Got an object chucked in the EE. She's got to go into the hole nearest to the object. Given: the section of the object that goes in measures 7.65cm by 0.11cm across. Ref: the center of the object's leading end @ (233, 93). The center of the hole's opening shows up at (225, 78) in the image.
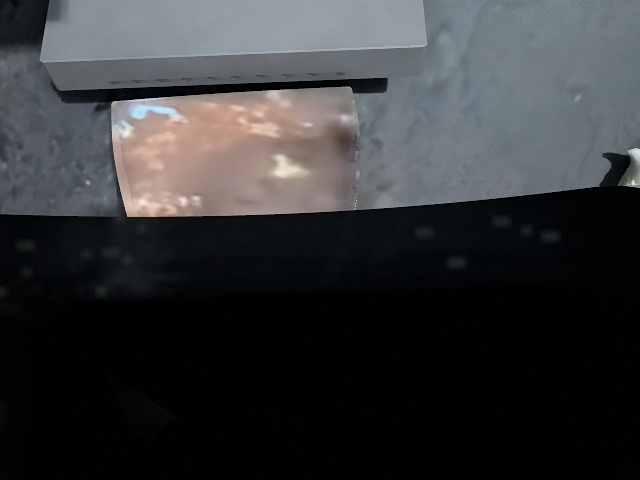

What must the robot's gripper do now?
Tilt the object's back end 3.3° to the left and 14.1° further from the camera, pivoting on its leading end. Twist it 4.5° anticlockwise, as seen from its back end. Shift the object 2.6 mm to the left and 1.1 mm further from the camera. Then slide it straight in.
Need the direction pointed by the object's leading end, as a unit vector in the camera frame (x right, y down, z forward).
[-0.11, -0.79, 0.60]
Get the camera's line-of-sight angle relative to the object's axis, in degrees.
41.0°
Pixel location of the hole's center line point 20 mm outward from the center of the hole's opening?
(223, 130)
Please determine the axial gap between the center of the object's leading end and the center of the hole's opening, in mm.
6.4 mm
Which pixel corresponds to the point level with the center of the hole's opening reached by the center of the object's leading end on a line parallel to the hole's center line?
(234, 76)
